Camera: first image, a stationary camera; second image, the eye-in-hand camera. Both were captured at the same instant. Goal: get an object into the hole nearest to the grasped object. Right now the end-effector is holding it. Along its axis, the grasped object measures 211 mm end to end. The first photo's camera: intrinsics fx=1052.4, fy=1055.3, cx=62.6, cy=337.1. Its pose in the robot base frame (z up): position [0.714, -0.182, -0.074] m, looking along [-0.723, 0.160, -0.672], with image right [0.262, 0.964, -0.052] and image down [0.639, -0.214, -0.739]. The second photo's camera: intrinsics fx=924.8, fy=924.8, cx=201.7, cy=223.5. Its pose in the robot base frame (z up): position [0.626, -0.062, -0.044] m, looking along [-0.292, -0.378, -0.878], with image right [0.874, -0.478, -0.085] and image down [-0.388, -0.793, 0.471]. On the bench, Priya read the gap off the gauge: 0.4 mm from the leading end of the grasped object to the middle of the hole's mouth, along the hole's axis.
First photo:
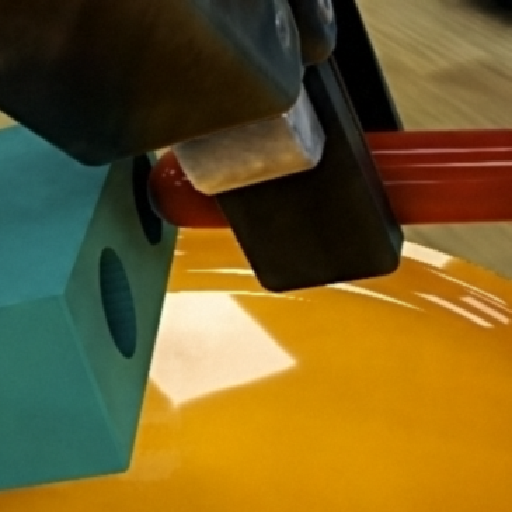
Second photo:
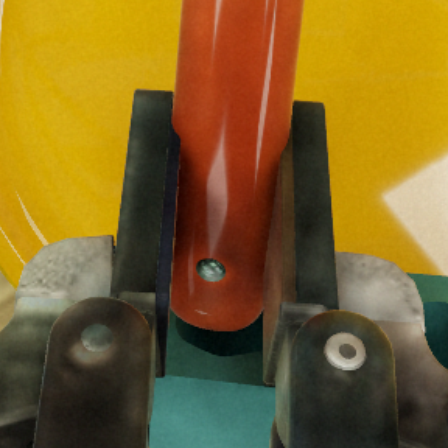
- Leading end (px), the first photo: (150, 185)
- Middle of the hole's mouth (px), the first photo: (147, 197)
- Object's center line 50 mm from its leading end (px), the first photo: (475, 174)
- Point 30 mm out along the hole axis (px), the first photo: (333, 153)
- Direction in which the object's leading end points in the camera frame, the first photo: [-0.92, -0.02, 0.38]
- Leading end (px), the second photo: (212, 319)
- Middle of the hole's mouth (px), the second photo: (230, 318)
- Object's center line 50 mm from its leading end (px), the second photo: (235, 56)
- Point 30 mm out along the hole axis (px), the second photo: (207, 190)
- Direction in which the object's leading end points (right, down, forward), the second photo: [-0.05, 0.77, 0.63]
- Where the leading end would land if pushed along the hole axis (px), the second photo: (213, 320)
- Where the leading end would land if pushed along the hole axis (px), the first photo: (148, 185)
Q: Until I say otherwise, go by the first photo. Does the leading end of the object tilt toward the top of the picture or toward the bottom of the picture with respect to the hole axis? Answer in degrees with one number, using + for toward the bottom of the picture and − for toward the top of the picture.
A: -11
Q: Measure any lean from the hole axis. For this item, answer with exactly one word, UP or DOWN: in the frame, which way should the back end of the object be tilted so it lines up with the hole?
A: UP
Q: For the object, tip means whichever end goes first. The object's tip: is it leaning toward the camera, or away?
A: away
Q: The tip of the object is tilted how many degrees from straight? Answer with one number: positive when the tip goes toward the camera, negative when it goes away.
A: -5°
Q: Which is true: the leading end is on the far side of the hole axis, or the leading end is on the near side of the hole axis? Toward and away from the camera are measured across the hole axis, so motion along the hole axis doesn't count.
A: Far side
